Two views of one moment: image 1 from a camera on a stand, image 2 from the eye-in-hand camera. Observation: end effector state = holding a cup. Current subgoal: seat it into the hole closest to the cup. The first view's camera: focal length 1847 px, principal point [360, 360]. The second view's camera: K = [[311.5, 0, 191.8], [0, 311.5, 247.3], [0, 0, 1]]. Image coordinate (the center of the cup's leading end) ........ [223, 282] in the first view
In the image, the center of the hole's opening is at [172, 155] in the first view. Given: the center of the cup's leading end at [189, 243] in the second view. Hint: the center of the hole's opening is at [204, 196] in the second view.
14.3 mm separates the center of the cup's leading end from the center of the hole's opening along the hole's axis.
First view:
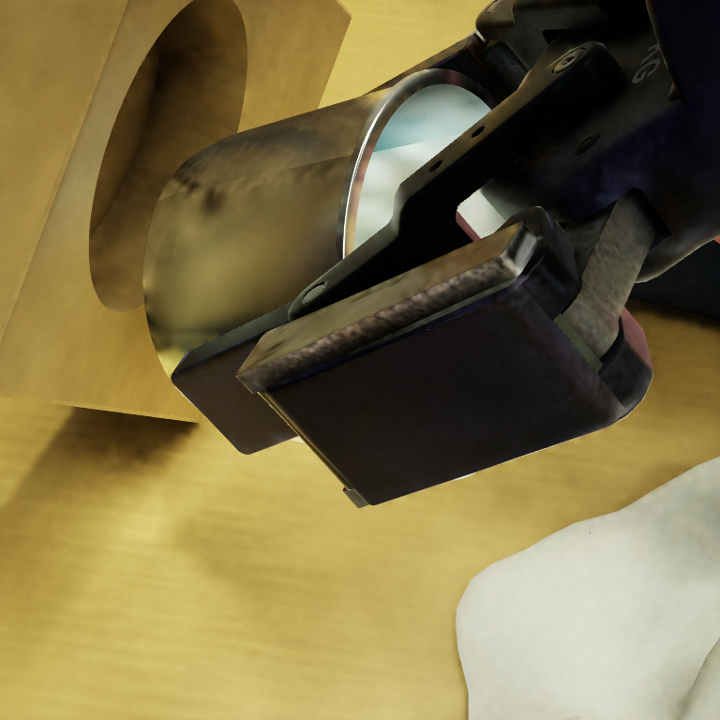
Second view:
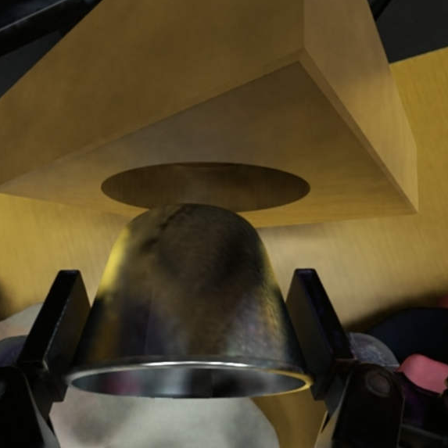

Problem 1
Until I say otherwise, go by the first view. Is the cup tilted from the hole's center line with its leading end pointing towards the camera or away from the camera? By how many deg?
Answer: Away, 20°

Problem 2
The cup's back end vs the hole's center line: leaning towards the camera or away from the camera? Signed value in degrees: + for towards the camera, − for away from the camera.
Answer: 20

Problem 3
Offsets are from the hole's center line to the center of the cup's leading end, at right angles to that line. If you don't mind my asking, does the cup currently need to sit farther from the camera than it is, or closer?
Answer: closer

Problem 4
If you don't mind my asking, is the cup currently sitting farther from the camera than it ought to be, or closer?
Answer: farther

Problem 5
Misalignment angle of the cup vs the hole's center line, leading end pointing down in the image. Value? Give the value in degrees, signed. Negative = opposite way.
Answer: 18

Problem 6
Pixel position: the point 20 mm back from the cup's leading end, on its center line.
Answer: [301, 280]

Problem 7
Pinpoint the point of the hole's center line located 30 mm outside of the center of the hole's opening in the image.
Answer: [305, 202]

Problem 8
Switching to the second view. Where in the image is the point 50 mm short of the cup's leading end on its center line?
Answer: [188, 368]

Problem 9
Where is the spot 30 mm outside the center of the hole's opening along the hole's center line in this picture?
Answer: [203, 283]

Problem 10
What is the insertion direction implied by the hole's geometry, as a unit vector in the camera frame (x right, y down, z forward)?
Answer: [0.02, -1.00, 0.07]

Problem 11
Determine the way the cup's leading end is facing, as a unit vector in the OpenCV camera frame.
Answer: [0.00, -0.86, 0.51]

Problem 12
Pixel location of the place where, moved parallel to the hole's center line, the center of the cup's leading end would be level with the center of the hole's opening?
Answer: [190, 209]

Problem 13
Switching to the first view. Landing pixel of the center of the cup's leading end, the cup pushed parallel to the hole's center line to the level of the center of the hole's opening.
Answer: [163, 259]

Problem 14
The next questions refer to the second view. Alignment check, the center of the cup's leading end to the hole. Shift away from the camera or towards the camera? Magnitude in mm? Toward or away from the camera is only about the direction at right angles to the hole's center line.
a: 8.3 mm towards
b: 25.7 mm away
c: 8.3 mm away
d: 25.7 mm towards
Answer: d

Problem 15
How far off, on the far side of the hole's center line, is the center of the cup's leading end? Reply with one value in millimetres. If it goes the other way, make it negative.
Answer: 25.7
